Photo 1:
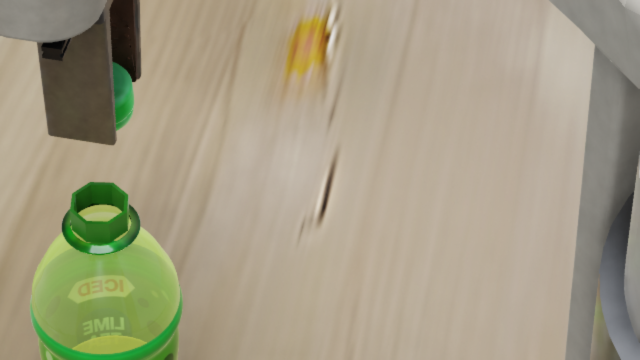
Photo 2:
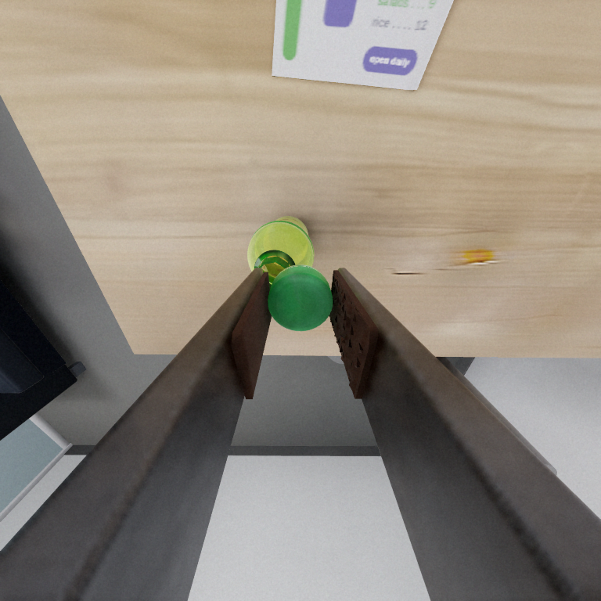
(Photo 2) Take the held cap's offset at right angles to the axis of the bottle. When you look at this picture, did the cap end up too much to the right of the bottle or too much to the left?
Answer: right
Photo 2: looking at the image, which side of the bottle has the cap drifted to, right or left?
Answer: right
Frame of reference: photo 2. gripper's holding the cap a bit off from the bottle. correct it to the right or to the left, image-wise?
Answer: to the left
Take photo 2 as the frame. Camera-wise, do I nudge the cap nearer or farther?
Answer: farther
